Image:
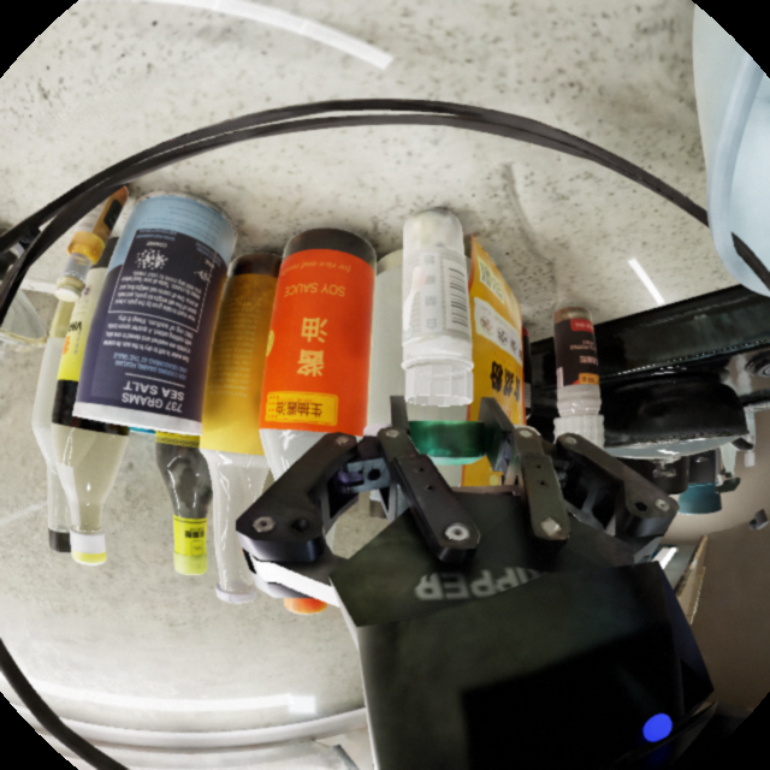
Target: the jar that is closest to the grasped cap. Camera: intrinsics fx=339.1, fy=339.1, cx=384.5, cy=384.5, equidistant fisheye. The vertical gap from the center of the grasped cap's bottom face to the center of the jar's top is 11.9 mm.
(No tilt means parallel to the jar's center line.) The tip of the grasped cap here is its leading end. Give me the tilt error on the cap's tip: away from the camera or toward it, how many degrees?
Toward the camera, 4°
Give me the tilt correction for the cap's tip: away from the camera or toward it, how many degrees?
Away from the camera, 4°
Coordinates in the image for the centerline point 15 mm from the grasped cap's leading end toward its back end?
(442, 452)
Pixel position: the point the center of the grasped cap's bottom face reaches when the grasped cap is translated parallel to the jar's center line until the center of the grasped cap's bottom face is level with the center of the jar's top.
(443, 398)
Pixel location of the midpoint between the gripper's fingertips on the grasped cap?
(441, 411)
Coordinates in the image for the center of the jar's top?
(438, 401)
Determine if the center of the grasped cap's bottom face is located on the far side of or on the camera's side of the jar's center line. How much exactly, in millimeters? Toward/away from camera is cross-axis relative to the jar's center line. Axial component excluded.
Can't tell exactly from this view: probably between 16.0 mm to the camera's side and 0.0 mm. A closer look or another angle would help.
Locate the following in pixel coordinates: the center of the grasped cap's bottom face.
(443, 422)
